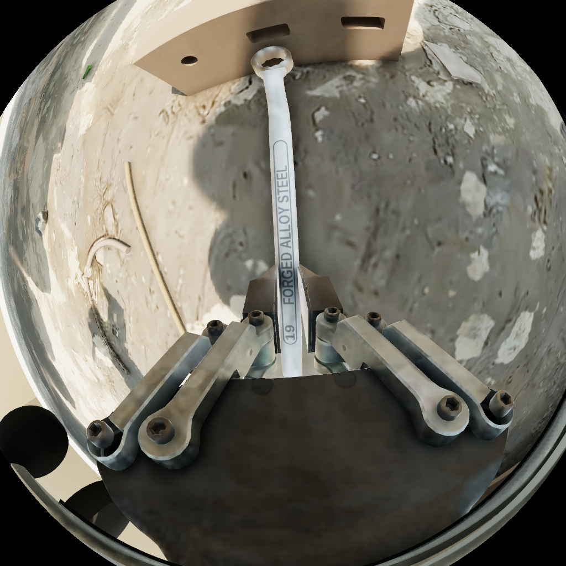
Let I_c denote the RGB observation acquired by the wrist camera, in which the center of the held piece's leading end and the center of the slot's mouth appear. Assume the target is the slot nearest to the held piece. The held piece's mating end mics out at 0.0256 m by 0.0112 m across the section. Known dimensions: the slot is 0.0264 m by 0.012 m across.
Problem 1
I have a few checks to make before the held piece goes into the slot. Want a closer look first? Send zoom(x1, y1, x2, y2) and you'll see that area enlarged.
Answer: zoom(180, 0, 340, 160)
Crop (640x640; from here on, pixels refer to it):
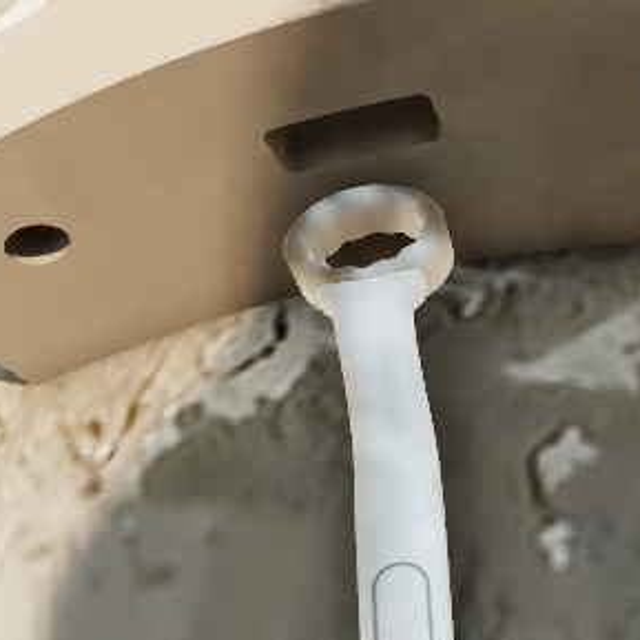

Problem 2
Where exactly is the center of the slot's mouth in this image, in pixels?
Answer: (354, 133)

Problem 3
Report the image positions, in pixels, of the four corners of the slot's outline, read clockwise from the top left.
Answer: (259, 133), (427, 92), (446, 139), (287, 175)

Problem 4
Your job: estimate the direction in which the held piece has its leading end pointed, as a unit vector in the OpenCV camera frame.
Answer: [-0.05, -0.98, -0.17]

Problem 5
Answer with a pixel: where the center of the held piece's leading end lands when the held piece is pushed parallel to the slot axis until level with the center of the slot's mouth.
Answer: (365, 186)

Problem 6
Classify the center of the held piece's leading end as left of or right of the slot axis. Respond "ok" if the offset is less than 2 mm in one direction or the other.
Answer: ok

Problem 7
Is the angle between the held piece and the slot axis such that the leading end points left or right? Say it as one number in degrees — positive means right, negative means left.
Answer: 1

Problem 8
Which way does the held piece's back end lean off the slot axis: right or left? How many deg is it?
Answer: Left, 1 deg

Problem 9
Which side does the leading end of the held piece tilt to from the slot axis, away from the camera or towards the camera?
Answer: Away

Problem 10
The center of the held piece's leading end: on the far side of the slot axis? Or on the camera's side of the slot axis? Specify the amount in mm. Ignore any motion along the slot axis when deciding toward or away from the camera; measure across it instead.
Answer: Far side, 14.0 mm

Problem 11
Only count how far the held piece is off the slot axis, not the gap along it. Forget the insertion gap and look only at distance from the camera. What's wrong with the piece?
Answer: Too far from the camera.

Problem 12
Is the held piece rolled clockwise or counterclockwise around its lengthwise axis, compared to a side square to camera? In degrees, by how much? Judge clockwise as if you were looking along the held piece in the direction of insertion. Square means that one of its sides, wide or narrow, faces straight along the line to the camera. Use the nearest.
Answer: Counterclockwise, 11 deg
